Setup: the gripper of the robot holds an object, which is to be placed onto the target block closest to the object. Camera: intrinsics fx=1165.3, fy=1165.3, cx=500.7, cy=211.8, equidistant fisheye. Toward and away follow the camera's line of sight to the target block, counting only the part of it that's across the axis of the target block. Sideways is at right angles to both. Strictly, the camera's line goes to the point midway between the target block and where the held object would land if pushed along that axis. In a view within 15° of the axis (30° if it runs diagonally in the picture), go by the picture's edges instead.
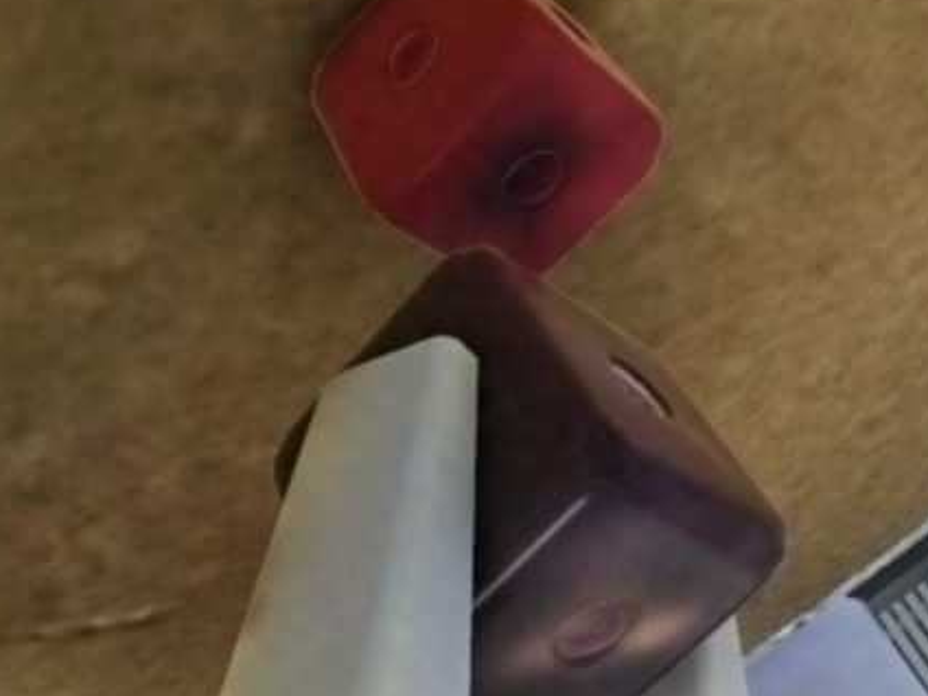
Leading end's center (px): (464, 399)

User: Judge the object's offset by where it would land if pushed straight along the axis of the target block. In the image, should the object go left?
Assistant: No

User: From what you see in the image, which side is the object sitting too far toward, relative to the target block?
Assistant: The left
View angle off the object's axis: 46°

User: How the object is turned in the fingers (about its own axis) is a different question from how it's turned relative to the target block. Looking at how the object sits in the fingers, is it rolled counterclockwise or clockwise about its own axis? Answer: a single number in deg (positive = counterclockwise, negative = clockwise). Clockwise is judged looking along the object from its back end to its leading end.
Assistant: +1
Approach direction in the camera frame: [-0.40, -0.61, 0.68]
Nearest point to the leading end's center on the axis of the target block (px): (622, 302)

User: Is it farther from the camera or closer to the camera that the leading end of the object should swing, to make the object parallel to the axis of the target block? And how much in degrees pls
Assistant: 8° closer

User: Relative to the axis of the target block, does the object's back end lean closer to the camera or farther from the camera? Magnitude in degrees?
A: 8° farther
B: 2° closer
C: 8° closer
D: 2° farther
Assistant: C

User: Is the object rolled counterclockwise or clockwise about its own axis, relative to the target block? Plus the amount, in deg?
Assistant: 1° counterclockwise
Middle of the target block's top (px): (536, 180)
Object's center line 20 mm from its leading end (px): (531, 521)
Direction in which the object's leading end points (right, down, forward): [-0.37, -0.52, 0.77]
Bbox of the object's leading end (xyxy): [257, 223, 653, 536]

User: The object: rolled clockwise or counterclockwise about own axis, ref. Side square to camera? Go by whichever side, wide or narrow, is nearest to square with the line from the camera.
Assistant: Counterclockwise

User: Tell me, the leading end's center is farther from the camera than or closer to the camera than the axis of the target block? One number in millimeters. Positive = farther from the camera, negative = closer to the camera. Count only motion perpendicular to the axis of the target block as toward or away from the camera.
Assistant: 0
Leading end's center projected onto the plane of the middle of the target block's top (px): (395, 267)
